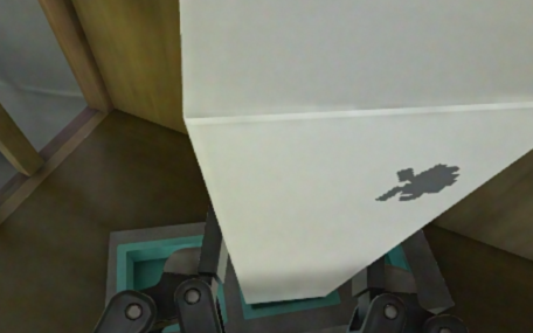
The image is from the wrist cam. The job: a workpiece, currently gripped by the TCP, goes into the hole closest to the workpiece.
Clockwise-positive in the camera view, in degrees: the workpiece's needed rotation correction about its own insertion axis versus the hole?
-4°

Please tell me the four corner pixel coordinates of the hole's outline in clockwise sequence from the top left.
[239, 237], [312, 228], [330, 296], [250, 310]

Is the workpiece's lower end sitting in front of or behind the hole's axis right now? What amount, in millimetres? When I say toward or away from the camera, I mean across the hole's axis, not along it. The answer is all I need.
0.2 mm behind

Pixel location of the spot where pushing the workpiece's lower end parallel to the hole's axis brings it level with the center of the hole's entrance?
[280, 265]

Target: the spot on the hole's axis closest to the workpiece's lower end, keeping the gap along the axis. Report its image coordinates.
[284, 263]

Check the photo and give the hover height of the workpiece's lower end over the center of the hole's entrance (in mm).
5.2

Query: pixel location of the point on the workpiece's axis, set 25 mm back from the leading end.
[284, 251]

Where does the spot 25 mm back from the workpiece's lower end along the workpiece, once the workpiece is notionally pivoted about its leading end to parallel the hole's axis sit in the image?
[286, 243]

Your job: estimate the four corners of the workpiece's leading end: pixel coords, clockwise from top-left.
[239, 229], [315, 223], [325, 296], [244, 304]

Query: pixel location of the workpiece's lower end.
[281, 261]

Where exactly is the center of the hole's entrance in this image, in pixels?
[283, 266]

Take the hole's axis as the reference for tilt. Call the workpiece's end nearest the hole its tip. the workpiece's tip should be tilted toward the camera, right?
yes

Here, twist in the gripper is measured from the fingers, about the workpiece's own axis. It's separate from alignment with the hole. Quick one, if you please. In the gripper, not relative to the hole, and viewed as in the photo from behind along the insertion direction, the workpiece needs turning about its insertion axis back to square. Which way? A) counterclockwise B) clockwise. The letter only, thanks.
B

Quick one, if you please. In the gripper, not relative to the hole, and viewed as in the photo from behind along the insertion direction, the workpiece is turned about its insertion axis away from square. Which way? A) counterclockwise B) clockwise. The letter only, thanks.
A
